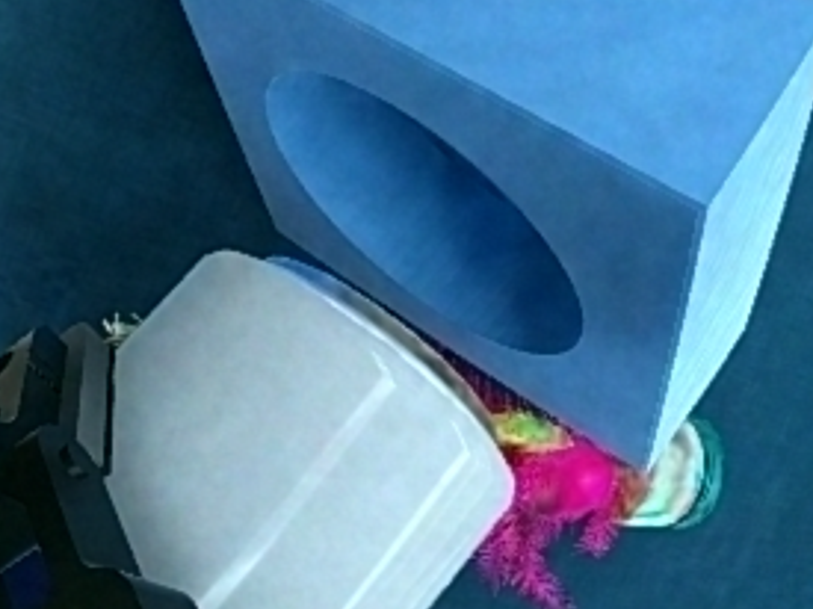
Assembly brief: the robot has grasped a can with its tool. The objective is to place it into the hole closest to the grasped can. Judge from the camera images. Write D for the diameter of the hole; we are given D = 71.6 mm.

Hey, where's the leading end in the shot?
(380, 353)
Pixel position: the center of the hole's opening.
(415, 222)
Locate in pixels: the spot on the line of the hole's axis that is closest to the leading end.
(333, 314)
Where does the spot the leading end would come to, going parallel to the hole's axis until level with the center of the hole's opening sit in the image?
(461, 258)
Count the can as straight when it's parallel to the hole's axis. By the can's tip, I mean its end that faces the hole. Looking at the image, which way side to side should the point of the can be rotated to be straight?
Right
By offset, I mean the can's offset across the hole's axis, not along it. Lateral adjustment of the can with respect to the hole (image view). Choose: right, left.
Left
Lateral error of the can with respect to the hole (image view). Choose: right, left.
Right
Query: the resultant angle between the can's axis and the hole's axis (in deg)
1.6
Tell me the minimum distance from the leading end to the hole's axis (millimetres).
10.4
